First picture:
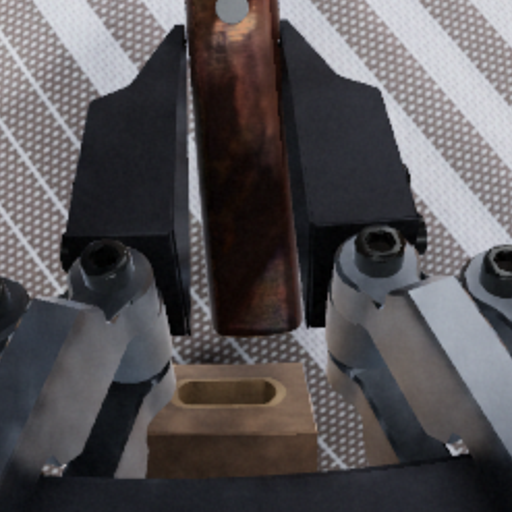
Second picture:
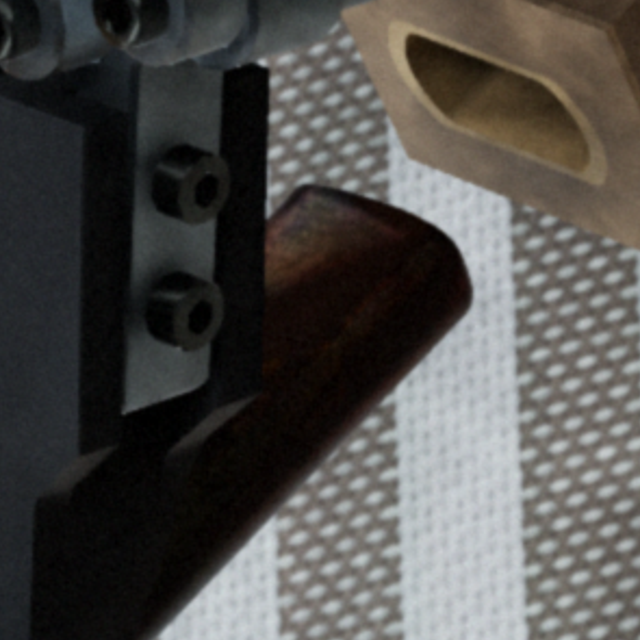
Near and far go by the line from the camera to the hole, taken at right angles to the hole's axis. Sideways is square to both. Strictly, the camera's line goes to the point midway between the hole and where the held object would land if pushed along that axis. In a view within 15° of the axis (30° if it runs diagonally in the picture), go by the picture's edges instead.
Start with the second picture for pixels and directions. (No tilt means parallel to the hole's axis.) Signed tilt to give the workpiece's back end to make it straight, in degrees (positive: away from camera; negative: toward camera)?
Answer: +5.8°

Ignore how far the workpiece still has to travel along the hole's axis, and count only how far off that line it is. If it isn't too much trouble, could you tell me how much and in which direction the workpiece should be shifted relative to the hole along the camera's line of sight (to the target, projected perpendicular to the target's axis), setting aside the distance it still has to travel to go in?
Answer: 10.5 mm toward the camera

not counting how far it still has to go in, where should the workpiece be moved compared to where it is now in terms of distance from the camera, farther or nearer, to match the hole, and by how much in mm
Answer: nearer, 10.5 mm

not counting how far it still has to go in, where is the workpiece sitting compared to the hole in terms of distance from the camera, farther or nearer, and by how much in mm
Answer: farther, 10.5 mm
